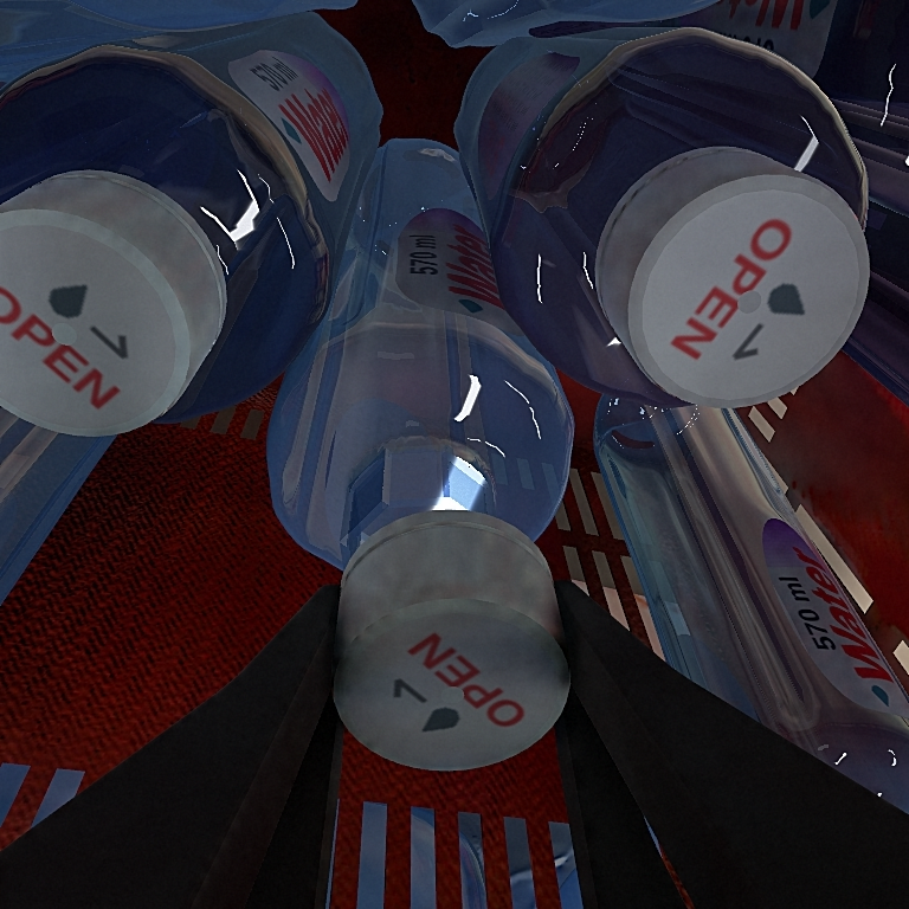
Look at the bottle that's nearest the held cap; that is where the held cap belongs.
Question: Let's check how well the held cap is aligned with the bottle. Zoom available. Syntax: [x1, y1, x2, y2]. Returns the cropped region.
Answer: [280, 460, 630, 810]
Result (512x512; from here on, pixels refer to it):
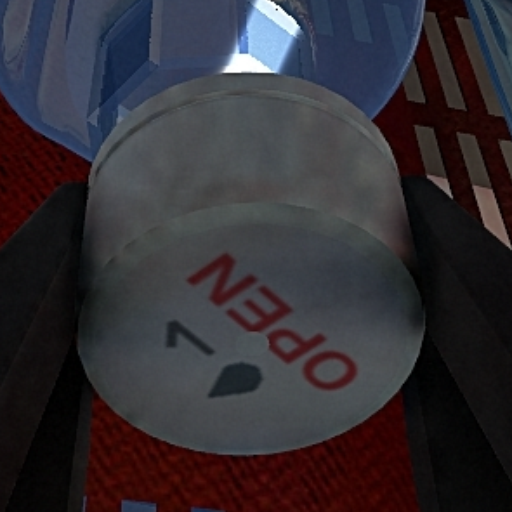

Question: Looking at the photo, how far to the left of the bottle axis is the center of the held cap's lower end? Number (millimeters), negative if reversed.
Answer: -3.8

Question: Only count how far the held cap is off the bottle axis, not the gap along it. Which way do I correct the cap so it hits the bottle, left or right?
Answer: left

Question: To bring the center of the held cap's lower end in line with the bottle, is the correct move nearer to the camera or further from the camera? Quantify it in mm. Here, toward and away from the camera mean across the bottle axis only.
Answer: Nearer, 0.3 mm

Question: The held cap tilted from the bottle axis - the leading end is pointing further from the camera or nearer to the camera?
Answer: Further

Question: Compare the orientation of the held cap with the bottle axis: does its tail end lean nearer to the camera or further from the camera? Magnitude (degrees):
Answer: Nearer, 2.4°
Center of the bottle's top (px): [206, 150]
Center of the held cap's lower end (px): [243, 200]
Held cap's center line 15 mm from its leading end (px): [250, 306]
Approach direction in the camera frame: [-0.04, -0.52, 0.85]
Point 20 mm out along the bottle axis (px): [207, 286]
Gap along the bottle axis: 7.9 mm
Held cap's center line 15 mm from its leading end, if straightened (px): [249, 311]
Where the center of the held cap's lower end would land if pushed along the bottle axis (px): [241, 151]
